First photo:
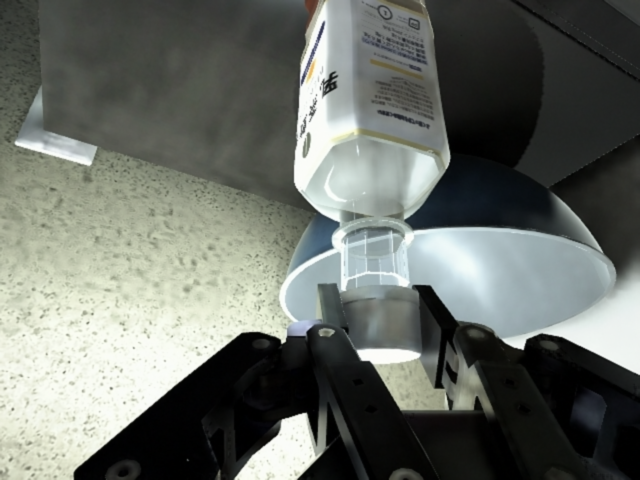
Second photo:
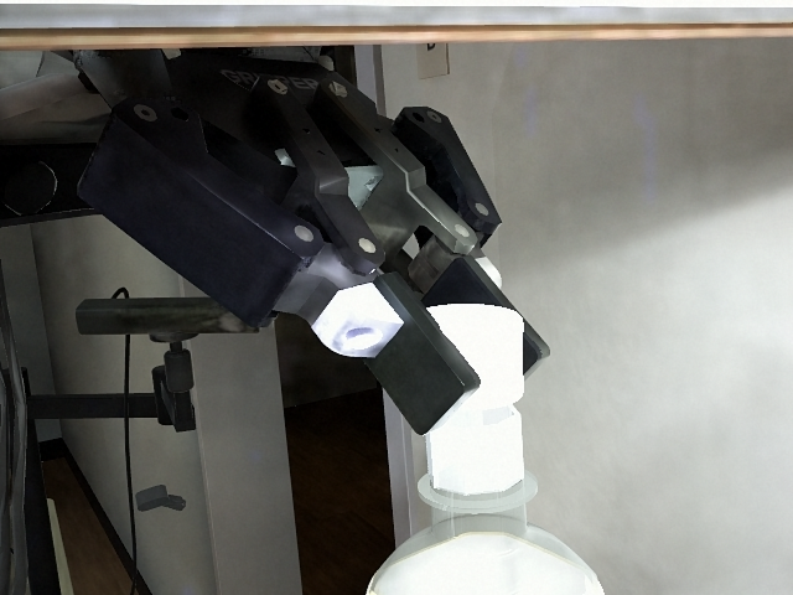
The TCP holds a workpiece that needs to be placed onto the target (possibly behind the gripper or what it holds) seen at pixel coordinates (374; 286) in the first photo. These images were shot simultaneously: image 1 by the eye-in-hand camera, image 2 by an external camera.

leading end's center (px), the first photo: (376, 298)
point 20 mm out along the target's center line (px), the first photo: (376, 337)
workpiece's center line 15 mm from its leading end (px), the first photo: (378, 338)
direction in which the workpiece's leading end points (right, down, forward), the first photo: [0.00, -0.90, 0.43]
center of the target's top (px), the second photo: (471, 413)
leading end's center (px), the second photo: (464, 392)
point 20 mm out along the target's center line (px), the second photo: (467, 341)
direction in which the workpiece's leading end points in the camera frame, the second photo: [0.00, 0.98, 0.19]
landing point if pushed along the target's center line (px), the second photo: (465, 412)
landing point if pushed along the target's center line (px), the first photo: (375, 284)
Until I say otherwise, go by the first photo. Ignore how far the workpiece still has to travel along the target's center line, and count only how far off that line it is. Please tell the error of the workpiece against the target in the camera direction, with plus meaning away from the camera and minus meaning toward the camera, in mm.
-1.9 mm
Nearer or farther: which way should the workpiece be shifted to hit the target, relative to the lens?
Farther
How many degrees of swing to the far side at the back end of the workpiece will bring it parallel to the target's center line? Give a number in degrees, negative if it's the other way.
-4
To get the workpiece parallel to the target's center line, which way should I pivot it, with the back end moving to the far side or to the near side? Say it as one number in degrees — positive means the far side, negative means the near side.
-4
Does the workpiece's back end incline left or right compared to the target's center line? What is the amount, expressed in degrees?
1° right
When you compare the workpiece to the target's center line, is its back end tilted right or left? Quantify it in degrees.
1° right
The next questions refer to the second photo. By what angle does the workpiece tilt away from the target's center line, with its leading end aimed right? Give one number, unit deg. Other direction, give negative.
-4
